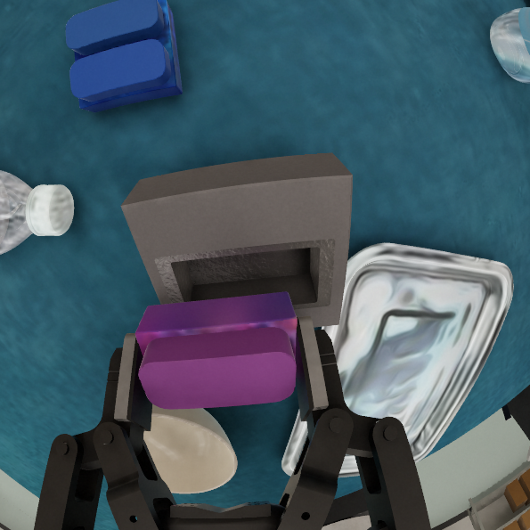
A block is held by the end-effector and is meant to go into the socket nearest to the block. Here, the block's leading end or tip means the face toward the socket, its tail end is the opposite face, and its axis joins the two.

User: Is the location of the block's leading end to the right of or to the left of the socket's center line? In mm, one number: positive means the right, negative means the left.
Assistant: -11.8

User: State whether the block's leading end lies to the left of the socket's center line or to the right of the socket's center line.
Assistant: left

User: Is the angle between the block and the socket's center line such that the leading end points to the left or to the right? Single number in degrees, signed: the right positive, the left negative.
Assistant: -3.1

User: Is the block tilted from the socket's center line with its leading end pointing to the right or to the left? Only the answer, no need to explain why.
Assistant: left

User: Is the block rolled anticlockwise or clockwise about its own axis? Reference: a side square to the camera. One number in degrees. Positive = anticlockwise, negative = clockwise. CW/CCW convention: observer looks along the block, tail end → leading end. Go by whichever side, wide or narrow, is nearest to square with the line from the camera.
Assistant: 7.3

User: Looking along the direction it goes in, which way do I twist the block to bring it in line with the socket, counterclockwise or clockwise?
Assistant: Twist it 2.7° counterclockwise.

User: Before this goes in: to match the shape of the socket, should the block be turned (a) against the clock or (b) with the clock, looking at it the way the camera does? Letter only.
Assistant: a

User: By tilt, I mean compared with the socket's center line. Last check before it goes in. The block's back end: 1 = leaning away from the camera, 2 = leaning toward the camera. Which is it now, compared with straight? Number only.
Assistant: 2

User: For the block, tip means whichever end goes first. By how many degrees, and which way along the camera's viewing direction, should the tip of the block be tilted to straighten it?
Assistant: 14.4° toward the camera

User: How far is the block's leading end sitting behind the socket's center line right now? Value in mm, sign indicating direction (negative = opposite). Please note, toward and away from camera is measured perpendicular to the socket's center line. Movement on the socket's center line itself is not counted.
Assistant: 14.9

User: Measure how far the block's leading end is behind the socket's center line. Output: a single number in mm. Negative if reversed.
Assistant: 14.9

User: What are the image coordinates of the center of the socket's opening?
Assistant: [248, 283]

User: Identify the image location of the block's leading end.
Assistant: [220, 327]

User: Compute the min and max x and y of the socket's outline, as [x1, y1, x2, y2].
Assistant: [170, 246, 319, 313]

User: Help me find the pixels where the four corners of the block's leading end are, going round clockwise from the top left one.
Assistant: [146, 304], [287, 290], [287, 346], [161, 357]

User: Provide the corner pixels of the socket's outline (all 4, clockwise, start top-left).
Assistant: [170, 262], [319, 246], [317, 302], [188, 313]

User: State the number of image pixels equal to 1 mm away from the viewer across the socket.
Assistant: 1.7

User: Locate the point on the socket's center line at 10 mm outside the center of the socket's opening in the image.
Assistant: [248, 299]

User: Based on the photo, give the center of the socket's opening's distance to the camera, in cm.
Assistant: 13.5 cm

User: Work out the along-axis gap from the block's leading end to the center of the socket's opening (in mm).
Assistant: 13.4 mm

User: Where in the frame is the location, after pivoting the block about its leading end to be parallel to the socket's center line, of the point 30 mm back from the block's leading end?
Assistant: [215, 385]

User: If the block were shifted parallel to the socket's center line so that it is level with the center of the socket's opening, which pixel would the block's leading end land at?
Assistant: [222, 306]

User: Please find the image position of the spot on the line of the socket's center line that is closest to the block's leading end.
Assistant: [248, 304]
